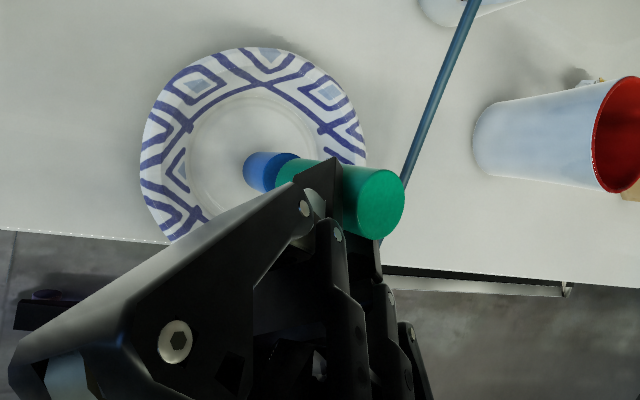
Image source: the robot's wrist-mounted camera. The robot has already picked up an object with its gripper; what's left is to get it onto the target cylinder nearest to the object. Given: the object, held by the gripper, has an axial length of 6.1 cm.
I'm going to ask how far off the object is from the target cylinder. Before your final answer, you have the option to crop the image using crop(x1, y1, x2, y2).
crop(220, 90, 410, 280)
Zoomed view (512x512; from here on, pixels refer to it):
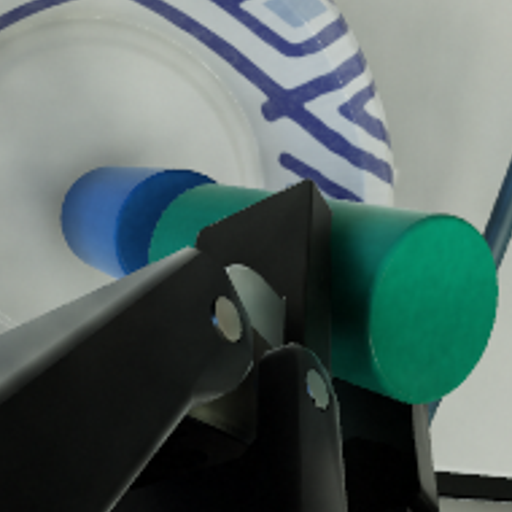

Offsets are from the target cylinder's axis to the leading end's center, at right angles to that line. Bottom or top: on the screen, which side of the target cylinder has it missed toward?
bottom

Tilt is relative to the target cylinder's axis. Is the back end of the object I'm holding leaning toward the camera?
No.
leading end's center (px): [208, 254]
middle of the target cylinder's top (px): [181, 237]
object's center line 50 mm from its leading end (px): [386, 298]
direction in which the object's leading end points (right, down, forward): [-0.61, -0.17, 0.78]
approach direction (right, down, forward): [-0.41, -0.14, 0.90]
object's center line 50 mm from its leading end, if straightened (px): [327, 288]
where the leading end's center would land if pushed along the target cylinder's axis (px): [180, 246]
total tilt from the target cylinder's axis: 13 deg
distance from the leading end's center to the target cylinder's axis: 2 mm
